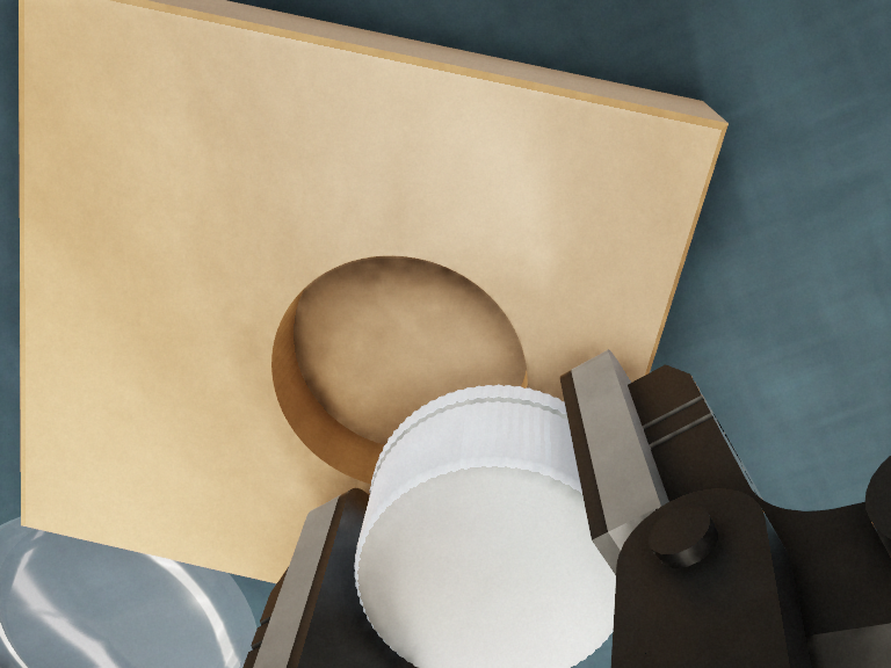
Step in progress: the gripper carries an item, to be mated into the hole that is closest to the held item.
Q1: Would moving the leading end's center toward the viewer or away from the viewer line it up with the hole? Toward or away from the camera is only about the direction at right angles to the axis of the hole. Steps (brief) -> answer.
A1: Leading end at [496, 495], hole at [397, 378]
Gap along the axis ≈ 5.8 mm
Pushed straight in, it lands at [498, 471]
Its miss has a component of 68.5 px away from the viewer
Scale that way ≈ 6.57 px/mm
Offset = 68.5 / 6.57 = 10.4 mm
=> toward

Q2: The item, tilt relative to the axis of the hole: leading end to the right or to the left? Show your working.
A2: Leading end at [496, 495]
10 mm back along its center line: [497, 541]
If it were straight, that would be at [491, 541]
The difference has a component of 6.0 px to the right
At about 8.41 px/mm, that's 6.0 / 8.41 = 0.7 mm
Its tail end leans asin(0.7 / 10) = 4° that way, so its leading end points to the left
=> left

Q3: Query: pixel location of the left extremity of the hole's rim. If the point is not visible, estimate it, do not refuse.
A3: [272, 351]

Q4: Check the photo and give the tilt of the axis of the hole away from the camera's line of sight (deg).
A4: 27

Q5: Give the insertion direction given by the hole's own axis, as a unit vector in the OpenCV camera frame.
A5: [0.11, -0.38, 0.92]

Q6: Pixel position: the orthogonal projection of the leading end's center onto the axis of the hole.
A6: [390, 398]
